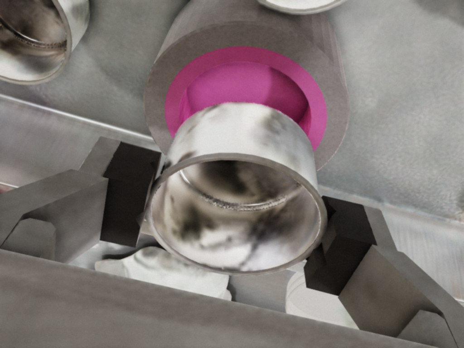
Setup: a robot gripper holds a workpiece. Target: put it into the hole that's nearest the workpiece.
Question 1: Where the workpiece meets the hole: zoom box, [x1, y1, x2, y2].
[120, 0, 390, 270]
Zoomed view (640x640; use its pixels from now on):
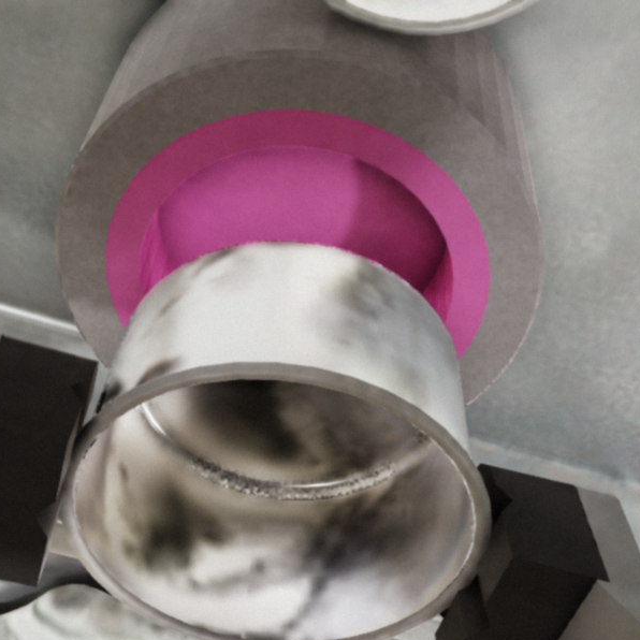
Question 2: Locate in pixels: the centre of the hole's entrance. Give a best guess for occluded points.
(293, 287)
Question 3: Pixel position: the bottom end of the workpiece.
(288, 375)
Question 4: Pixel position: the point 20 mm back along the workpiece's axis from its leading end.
(274, 503)
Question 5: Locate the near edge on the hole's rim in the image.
(311, 146)
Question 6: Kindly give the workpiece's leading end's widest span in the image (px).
334 px
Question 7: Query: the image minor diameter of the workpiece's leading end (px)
253 px
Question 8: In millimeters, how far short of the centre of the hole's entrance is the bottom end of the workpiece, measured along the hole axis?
21.2 mm
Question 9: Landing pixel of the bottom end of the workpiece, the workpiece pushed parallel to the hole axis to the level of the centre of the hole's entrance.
(301, 268)
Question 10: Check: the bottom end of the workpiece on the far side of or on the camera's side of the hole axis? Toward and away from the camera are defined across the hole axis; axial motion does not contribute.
Camera's side
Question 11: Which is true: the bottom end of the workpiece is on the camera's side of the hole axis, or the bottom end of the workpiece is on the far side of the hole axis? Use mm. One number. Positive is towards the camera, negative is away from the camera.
3.3
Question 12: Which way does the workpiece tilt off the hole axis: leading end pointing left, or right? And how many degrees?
Left, 1 deg
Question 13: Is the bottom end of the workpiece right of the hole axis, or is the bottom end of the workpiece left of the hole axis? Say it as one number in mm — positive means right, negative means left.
0.7
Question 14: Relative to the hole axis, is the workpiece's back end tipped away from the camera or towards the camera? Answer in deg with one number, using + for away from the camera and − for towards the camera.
-1
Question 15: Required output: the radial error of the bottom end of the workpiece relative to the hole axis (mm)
3.4 mm
